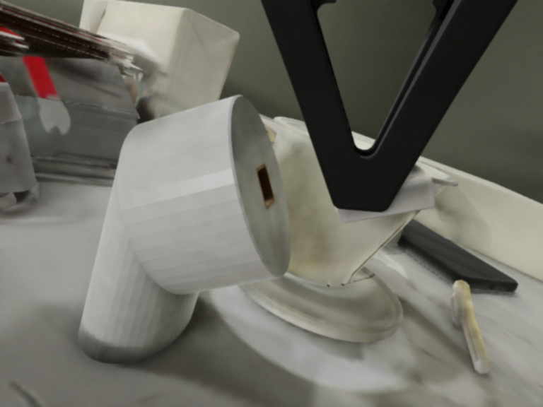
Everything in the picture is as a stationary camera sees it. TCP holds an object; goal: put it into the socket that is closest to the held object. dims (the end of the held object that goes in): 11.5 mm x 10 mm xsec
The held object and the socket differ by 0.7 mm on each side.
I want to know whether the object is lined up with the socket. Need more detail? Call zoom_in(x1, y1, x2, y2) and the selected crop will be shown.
zoom_in(220, 80, 490, 350)
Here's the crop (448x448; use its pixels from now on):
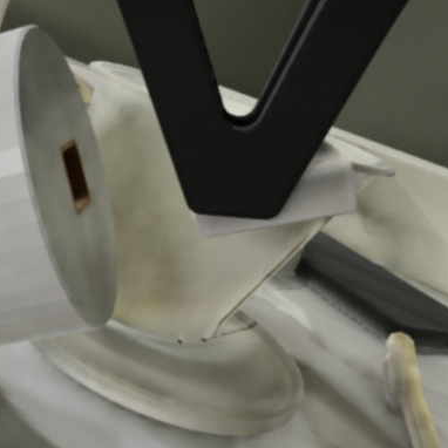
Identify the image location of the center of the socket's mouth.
(76, 175)
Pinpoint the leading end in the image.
(187, 204)
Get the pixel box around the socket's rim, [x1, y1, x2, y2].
[61, 143, 89, 210]
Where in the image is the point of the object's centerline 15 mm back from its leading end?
(273, 186)
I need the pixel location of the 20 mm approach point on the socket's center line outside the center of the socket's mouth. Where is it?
(177, 152)
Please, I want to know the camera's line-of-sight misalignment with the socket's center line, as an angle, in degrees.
76
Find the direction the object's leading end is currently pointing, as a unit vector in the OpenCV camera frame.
[-0.95, 0.21, 0.22]
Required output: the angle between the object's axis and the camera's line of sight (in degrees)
86
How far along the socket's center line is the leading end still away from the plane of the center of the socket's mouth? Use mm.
20.3 mm
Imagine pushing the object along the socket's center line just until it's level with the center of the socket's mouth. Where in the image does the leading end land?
(79, 227)
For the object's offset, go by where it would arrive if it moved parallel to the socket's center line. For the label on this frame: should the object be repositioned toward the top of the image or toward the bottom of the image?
Top
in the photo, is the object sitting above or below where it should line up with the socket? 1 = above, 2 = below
2
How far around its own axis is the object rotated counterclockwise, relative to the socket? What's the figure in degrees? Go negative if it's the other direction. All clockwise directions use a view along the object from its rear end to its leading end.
13
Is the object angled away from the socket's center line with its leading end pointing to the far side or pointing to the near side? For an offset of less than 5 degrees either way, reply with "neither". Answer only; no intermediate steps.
neither
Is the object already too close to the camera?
Yes
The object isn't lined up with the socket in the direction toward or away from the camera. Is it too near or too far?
Too near
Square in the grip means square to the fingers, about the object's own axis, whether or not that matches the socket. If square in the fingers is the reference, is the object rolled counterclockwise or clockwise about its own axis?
Counterclockwise
